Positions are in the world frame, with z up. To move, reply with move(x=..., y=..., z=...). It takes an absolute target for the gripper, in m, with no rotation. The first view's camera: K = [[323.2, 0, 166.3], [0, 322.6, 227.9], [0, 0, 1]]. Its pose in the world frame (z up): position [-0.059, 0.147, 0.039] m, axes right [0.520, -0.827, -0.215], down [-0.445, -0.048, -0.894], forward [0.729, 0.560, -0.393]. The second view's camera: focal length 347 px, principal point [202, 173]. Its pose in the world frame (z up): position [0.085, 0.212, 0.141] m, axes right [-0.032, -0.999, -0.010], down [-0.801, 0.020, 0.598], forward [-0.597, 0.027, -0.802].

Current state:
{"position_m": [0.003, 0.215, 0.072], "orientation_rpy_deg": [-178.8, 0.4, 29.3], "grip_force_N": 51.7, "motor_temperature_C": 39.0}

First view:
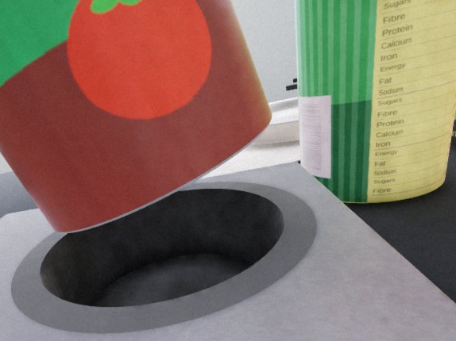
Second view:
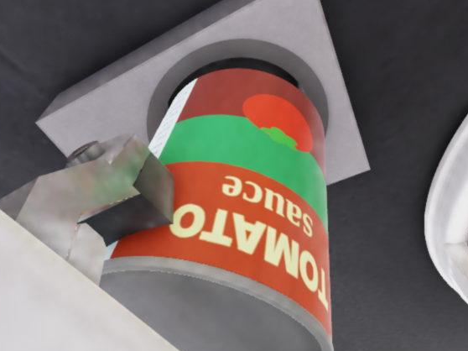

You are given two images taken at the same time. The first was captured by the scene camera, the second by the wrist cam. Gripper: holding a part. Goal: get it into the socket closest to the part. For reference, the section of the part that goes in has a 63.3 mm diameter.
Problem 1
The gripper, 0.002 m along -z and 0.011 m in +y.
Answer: move(x=0.003, y=0.226, z=0.070)
